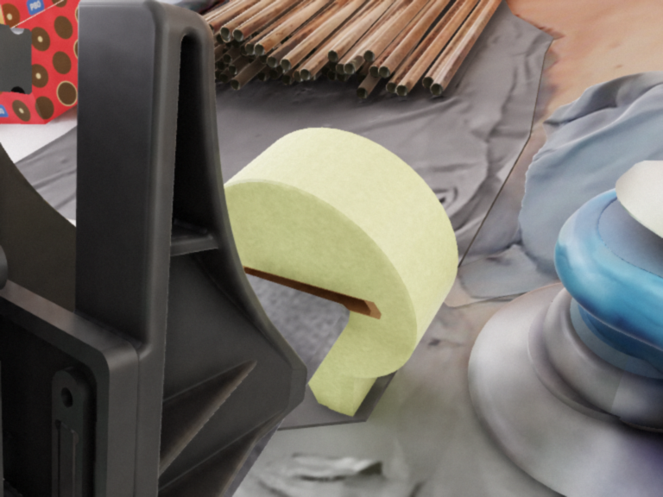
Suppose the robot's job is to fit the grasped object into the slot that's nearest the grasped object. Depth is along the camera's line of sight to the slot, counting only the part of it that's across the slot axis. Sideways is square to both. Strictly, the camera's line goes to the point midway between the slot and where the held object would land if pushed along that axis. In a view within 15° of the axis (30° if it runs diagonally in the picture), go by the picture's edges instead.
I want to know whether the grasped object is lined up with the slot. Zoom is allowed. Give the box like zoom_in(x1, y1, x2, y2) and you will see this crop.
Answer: zoom_in(170, 180, 410, 420)
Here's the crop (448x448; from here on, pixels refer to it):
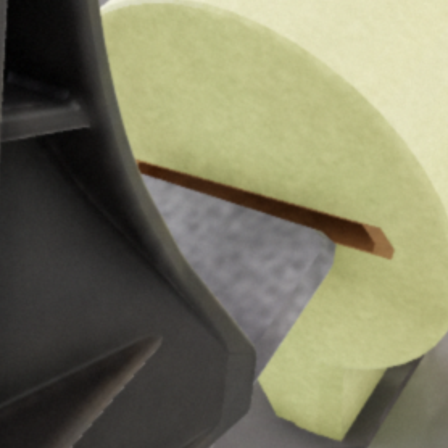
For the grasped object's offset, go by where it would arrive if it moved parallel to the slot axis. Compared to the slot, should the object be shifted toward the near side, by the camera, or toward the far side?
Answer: Toward the far side, 5 mm.
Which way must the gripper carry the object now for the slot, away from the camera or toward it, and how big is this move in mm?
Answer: Away from the camera, 5 mm.
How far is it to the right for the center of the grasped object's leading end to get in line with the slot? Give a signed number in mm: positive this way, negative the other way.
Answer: 4
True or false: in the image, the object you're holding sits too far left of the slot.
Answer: True
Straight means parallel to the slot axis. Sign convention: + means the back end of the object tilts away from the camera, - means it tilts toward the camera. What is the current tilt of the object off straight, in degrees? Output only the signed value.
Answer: +5
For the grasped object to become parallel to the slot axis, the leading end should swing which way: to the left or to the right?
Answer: Right
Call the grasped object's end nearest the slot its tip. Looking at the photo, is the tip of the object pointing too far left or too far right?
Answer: It's pointing too far left.
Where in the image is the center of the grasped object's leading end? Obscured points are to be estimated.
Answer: (219, 198)
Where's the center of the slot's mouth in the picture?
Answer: (242, 202)
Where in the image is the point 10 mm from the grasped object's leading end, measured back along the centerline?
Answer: (191, 234)
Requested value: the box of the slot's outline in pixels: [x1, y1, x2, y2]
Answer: [125, 157, 377, 254]
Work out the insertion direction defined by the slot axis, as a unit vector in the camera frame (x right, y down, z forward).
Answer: [0.51, -0.59, 0.62]
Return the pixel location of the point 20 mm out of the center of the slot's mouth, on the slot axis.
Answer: (186, 268)
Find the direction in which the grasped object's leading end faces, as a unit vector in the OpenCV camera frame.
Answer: [0.51, -0.66, 0.56]
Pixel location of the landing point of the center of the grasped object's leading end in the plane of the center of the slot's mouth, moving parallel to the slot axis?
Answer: (235, 180)
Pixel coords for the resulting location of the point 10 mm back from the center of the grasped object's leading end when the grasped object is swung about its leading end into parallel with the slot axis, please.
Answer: (190, 231)
